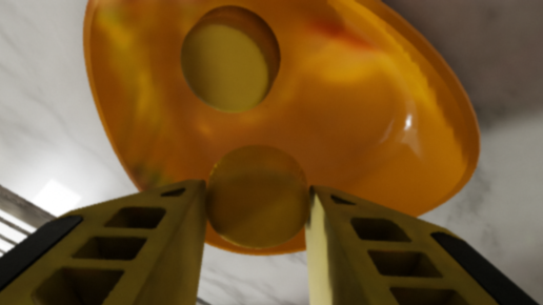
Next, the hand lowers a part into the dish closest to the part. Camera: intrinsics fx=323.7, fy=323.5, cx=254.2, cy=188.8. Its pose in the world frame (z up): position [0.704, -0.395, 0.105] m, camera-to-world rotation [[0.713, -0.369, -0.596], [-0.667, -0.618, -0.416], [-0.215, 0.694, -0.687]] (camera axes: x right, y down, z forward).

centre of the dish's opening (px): [260, 155]
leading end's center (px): [257, 188]
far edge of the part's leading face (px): [247, 225]
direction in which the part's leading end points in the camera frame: [0.03, -0.57, 0.82]
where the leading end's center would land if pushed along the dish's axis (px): [261, 175]
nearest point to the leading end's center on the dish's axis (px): [256, 167]

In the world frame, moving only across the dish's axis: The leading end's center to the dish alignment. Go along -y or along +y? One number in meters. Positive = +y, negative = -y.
+0.006

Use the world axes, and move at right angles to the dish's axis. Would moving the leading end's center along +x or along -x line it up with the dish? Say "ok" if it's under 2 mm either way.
+x

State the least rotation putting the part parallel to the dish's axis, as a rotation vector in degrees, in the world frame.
[0, -15, 0]

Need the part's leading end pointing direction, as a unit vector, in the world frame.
[-0.26, -0.01, -0.96]

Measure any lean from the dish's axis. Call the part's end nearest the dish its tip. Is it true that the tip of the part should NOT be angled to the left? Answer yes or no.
yes

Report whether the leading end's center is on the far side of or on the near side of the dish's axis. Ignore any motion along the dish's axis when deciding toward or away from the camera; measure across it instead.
far side

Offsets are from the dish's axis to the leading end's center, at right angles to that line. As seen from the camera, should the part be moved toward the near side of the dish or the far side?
near

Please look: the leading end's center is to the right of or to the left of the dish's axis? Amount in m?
right, 0.002 m

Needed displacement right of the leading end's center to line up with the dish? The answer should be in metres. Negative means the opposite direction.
-0.002

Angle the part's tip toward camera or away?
toward

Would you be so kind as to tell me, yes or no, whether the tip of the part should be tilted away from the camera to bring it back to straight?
No
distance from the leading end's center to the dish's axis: 0.008 m
